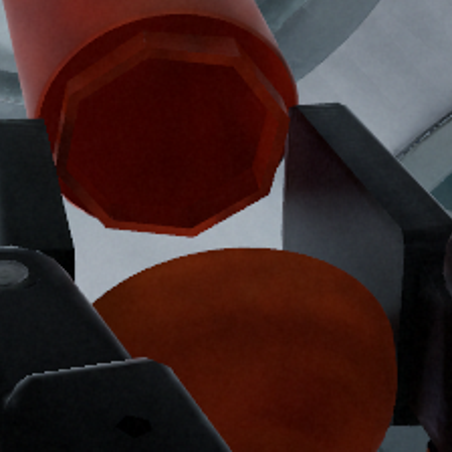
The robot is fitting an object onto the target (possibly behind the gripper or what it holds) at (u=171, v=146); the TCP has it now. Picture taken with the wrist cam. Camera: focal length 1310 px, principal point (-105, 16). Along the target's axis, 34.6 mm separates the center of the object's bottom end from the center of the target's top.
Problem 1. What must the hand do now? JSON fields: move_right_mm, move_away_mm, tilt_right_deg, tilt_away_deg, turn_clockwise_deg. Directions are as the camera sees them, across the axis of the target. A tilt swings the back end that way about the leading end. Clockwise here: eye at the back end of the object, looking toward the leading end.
{"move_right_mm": 0.5, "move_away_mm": -4.4, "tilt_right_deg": -2, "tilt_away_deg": -4, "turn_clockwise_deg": 0}
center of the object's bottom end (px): (220, 371)
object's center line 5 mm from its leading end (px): (230, 408)
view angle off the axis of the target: 35.4 degrees
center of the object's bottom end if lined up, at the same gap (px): (217, 339)
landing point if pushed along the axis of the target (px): (174, 174)
